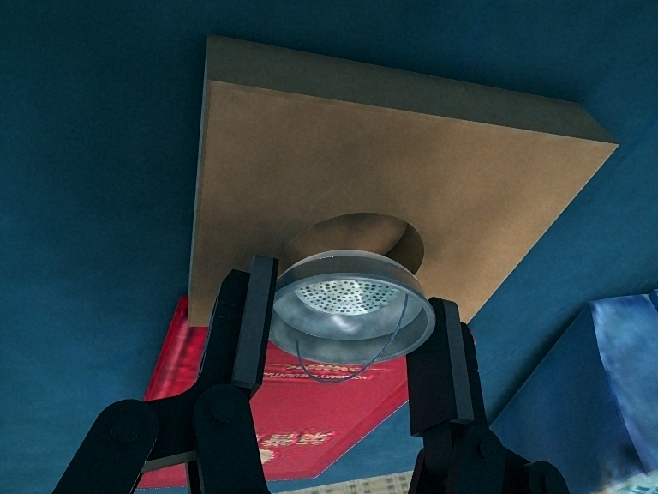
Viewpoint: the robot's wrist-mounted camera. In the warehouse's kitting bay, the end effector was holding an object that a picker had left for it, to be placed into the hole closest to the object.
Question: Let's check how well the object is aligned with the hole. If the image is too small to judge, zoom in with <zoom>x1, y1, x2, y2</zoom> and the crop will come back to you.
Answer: <zoom>180, 140, 530, 490</zoom>
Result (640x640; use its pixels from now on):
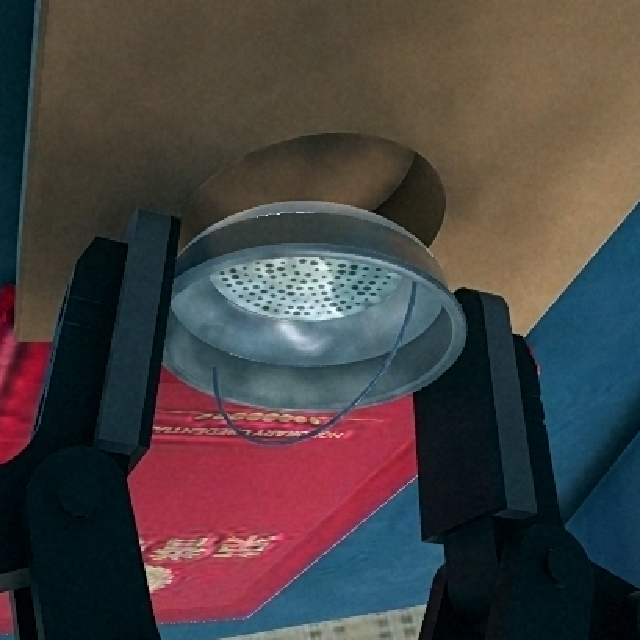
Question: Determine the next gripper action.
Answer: Swing the object's rear end 11.3° to the right, pivoting on its leading end. Shift the object 2.3 mm to the right and 5.6 mm further from the camera. Then push it straight in.
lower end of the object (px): [305, 266]
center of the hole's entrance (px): [310, 234]
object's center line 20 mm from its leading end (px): [305, 370]
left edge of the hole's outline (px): [175, 268]
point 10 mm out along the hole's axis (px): [321, 277]
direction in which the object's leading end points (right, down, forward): [0.02, -0.77, 0.64]
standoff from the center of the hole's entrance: 10.8 mm
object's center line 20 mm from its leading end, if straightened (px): [330, 367]
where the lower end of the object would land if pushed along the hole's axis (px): [293, 219]
